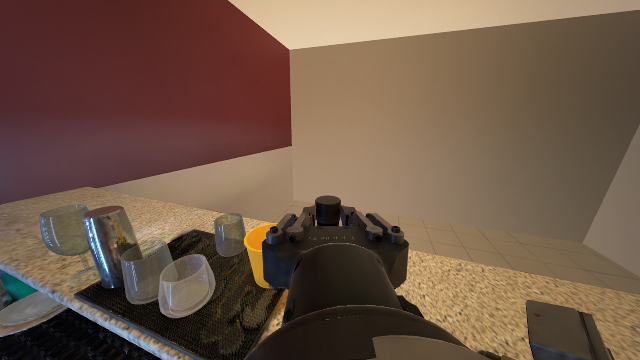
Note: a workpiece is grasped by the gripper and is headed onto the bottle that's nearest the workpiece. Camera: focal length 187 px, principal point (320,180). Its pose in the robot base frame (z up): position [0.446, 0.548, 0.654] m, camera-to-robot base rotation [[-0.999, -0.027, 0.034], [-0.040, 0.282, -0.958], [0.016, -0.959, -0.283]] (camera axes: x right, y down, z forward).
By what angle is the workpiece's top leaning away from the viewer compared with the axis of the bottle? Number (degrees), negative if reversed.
1

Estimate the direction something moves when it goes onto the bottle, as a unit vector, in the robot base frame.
[0.00, 0.00, -1.00]

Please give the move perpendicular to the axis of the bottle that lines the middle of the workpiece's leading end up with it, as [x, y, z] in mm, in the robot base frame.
[-0.4, -0.6, 0.0]

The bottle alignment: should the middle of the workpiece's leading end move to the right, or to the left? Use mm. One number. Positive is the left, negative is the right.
-0.4

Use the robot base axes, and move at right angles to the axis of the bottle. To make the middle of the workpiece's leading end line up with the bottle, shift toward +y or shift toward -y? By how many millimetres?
Unclear from this view: somewhere between 6.0 mm -y and 5.0 mm +y. A closer look or another angle would help.

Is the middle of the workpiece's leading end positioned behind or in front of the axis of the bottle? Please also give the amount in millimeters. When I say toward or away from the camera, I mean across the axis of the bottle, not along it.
Unclear from this view: somewhere between 9.0 mm in front and 2.0 mm behind. A closer look or another angle would help.

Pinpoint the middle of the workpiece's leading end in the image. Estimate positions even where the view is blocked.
(327,217)

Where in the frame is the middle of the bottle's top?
(327,221)

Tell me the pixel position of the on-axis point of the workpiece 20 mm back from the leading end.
(327,202)

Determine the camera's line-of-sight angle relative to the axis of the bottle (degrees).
61 deg

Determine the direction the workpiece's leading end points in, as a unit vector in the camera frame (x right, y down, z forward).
[0.00, 0.96, 0.26]

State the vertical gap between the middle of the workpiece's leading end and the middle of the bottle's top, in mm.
4.8 mm

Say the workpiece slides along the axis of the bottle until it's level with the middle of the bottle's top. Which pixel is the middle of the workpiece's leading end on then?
(327,221)

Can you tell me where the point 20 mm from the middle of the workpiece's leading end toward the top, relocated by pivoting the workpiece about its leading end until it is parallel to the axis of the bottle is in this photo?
(328,202)
